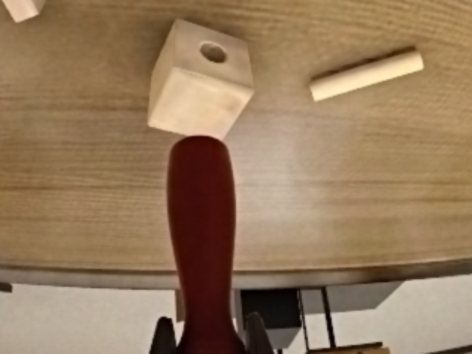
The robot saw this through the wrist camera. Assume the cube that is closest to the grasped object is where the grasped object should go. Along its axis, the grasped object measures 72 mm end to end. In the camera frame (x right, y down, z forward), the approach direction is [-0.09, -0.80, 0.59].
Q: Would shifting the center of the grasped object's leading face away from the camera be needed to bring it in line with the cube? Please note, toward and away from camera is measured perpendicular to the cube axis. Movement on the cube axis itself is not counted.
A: yes
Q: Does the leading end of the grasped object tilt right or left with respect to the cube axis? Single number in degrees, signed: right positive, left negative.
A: -1
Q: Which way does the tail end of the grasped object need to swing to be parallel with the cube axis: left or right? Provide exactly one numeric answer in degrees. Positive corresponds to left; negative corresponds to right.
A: +1
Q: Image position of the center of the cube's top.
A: (198, 110)
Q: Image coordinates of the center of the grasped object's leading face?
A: (199, 154)
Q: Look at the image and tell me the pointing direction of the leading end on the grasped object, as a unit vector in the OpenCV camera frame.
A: [-0.10, -0.79, 0.60]
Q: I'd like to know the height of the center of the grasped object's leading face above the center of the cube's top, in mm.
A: 26 mm
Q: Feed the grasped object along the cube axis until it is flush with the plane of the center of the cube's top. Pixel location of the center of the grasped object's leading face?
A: (198, 94)
